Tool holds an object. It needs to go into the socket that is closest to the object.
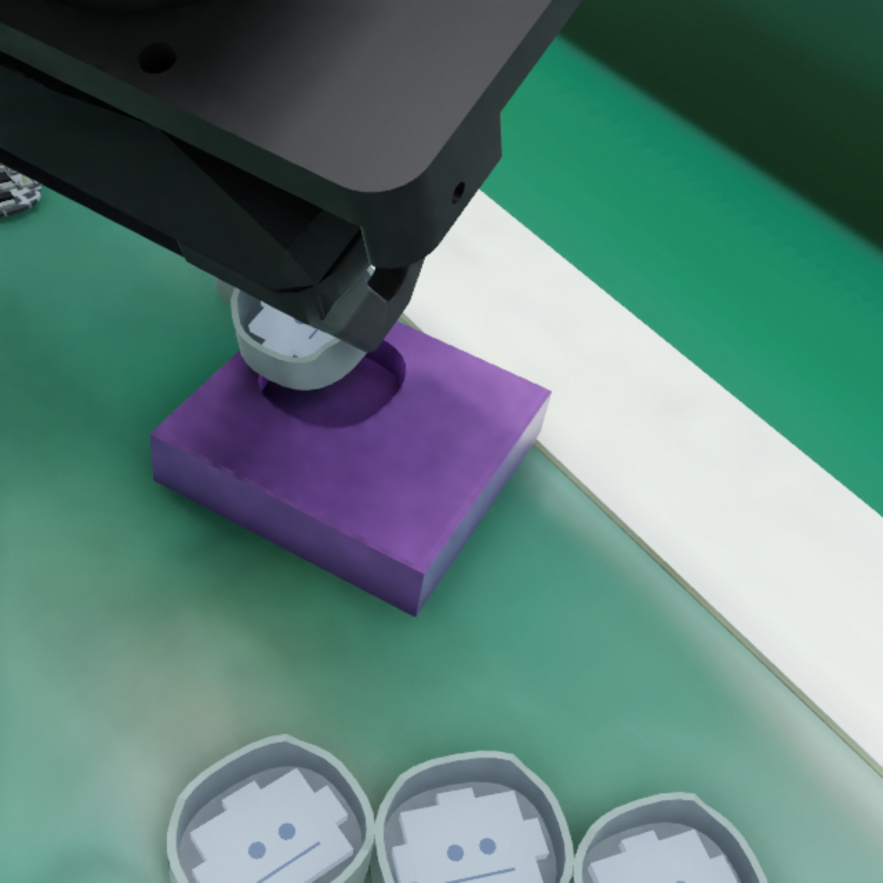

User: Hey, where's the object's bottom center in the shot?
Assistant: (311, 330)

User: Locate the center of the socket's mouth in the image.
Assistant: (333, 373)

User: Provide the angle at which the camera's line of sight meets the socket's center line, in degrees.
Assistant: 47°

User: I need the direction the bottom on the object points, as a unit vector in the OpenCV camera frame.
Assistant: [-0.01, 0.53, 0.85]

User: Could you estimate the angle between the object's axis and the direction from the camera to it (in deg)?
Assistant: 38°

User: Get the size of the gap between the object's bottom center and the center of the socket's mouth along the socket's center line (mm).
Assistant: 6.0 mm

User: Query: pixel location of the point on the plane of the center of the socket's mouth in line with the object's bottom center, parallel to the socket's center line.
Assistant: (310, 352)

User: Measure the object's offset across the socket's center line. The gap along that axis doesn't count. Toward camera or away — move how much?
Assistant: 5.4 mm toward the camera.

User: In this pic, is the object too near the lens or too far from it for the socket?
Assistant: Too far

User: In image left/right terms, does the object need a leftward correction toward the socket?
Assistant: No

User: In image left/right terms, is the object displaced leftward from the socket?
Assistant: Yes

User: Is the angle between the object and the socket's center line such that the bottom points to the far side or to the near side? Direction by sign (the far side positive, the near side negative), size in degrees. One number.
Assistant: 12

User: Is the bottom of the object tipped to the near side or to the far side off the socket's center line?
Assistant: Far side

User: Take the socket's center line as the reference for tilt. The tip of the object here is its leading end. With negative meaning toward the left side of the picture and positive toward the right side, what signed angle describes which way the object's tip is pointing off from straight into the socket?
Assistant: +7°
